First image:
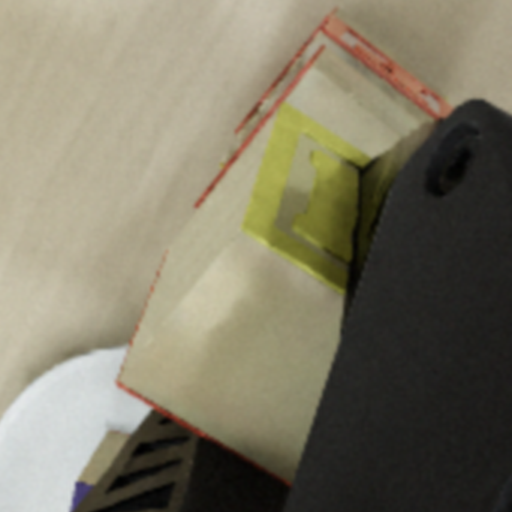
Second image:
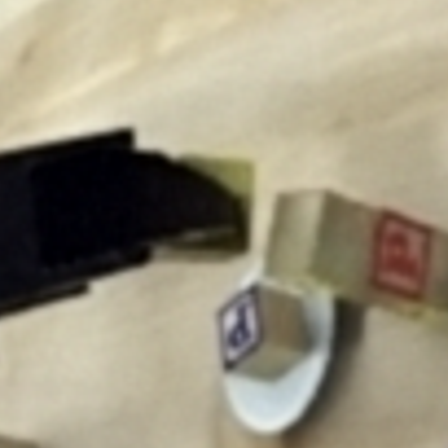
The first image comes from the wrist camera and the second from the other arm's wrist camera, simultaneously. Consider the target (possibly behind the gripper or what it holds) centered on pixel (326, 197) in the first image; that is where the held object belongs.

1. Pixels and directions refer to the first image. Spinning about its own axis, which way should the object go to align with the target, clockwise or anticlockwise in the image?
It should go clockwise.
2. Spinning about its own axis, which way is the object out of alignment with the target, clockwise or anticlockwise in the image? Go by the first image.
It's out anticlockwise.
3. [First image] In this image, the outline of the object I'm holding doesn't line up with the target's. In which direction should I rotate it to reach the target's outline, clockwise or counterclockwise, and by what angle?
Clockwise, 2.5°.
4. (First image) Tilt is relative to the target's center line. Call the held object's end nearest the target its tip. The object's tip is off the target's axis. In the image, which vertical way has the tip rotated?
Up
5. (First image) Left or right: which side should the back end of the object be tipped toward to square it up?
Right
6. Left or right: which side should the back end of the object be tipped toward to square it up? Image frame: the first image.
Right
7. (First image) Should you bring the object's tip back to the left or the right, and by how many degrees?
The left, 3.5°
